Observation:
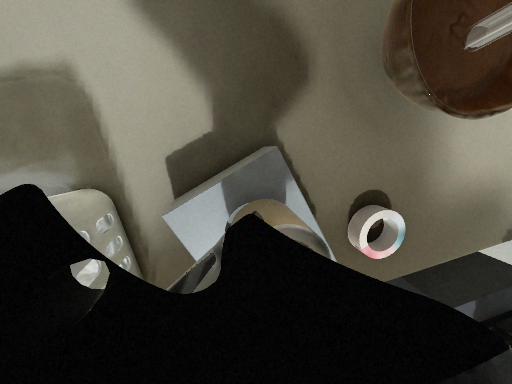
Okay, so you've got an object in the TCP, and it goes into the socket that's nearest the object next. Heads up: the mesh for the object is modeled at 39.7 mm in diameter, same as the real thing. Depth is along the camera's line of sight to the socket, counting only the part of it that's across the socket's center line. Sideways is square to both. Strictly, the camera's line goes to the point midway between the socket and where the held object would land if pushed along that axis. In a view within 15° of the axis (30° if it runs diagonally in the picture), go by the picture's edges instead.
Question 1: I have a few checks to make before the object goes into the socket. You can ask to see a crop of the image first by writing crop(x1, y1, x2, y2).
crop(190, 140, 340, 290)
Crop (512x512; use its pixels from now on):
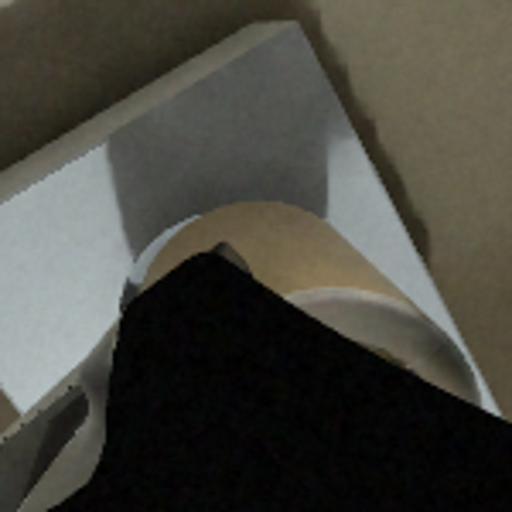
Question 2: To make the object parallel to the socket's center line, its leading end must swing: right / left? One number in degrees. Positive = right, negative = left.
-2
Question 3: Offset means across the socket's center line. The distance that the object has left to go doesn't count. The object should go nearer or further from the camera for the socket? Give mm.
Further, 6 mm.
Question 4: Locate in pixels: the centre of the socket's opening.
(226, 313)
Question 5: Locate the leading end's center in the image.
(254, 315)
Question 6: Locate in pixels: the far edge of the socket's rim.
(268, 396)
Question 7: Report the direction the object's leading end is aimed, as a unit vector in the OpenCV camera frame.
[-0.15, -0.21, 0.97]
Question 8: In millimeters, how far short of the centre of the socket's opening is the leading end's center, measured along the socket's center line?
18 mm
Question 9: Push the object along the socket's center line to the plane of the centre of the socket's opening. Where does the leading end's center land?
(234, 279)
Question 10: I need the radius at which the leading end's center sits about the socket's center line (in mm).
7 mm
